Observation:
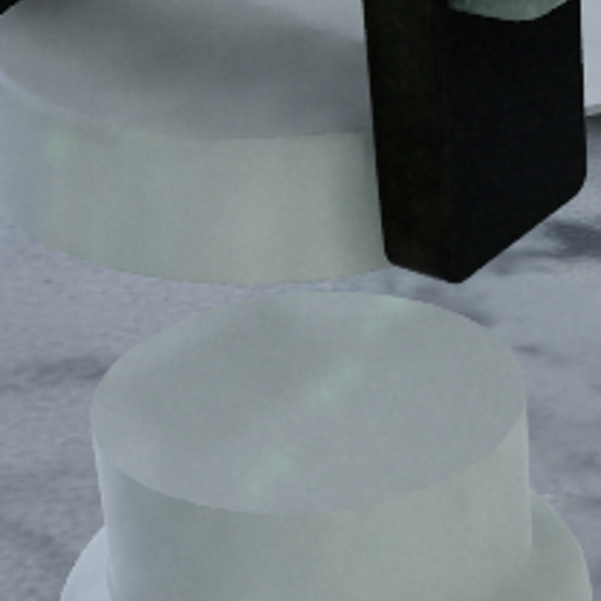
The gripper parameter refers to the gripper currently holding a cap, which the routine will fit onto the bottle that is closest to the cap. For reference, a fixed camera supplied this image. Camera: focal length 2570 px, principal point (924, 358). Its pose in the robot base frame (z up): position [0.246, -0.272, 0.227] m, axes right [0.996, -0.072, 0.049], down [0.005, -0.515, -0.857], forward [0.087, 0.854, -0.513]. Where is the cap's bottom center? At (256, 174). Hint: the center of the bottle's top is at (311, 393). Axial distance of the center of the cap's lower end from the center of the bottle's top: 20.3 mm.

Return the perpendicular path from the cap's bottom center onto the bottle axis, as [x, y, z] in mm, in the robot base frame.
[4.4, -6.1, 0.0]
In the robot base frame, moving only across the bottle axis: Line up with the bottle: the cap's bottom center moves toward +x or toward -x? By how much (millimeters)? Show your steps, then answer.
Move to the right ≈ 3.3 mm, along [0.98, 0.18, 0.00]
Move away from the viewer ≈ -6.8 mm, along [-0.18, 0.98, 0.00]
x: 3.3 × 0.98 + -6.8 × -0.18 = 4.5 mm
So: 4.5 mm +x
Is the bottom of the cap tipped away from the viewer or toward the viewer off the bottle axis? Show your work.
Bottom at (256, 174)
10 mm back along its center line: (253, 74)
If it were straight, that would be at (246, 76)
The difference has a component of 1.9 px away from the viewer
At about 4.57 px/mm, that's 1.9 / 4.57 = 0.4 mm
Its back end leans asin(0.4 / 10) = 2° that way, so its bottom points toward the viewer
So: toward
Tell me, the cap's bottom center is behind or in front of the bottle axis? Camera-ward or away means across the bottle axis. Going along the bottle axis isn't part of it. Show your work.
Bottom at (256, 174), bottle at (311, 393)
Gap along the axis ≈ 20.3 mm
Pushed straight on, it lands at (273, 360)
Its miss has a component of 36.4 px away from the viewer
Scale that way ≈ 5.34 px/mm
Offset = 36.4 / 5.34 = 6.8 mm
So: behind
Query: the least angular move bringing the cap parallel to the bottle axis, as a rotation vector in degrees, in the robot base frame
[3, -3, 0]
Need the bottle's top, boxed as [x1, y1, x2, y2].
[89, 289, 525, 512]
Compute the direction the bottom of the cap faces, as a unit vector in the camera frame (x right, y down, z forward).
[-0.09, 0.88, 0.46]
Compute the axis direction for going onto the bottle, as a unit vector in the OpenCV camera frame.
[-0.05, 0.86, 0.51]
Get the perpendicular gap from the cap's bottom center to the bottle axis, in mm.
7.6
